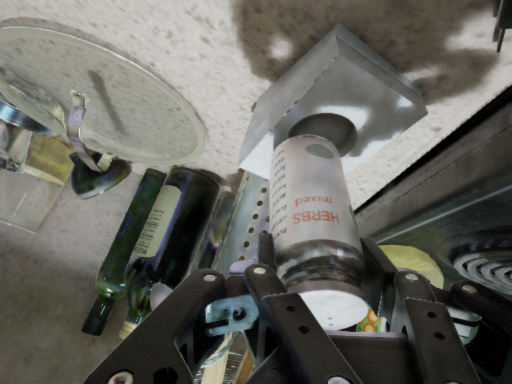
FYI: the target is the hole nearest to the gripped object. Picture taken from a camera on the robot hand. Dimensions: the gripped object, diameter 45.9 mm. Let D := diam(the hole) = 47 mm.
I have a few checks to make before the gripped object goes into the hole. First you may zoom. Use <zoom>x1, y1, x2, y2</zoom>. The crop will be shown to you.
<zoom>140, 60, 440, 360</zoom>
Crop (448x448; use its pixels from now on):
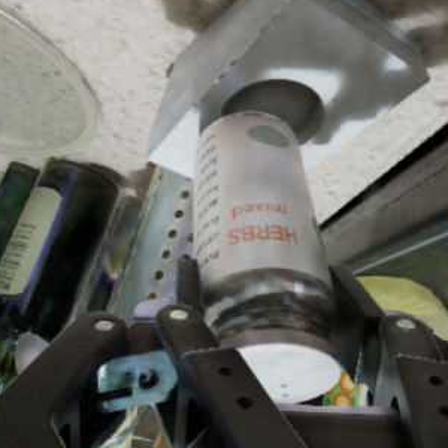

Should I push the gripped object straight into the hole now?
Not yet. Tilt the gripped object's rear end 2° to the left and 8° further from the camera, pivoting on its leading end. Shift the gripped object 12.5 mm to the right and 3.1 mm nearer to the camera. Then guide it straight in.

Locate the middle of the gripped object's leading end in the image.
(245, 150)

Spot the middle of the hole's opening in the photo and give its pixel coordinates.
(271, 119)

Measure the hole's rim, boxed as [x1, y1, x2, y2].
[219, 79, 324, 154]

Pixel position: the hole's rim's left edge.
(219, 125)

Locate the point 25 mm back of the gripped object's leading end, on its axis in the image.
(249, 188)

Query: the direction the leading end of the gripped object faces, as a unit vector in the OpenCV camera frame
[0.03, -0.71, 0.71]

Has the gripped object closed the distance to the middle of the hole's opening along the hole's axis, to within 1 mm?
no

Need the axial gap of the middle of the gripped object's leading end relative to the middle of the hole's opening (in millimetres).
13.8

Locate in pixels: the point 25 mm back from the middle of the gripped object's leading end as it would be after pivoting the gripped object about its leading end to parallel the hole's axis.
(248, 194)

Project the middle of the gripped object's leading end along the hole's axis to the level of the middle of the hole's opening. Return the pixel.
(243, 127)

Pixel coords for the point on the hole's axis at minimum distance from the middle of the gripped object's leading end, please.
(273, 142)
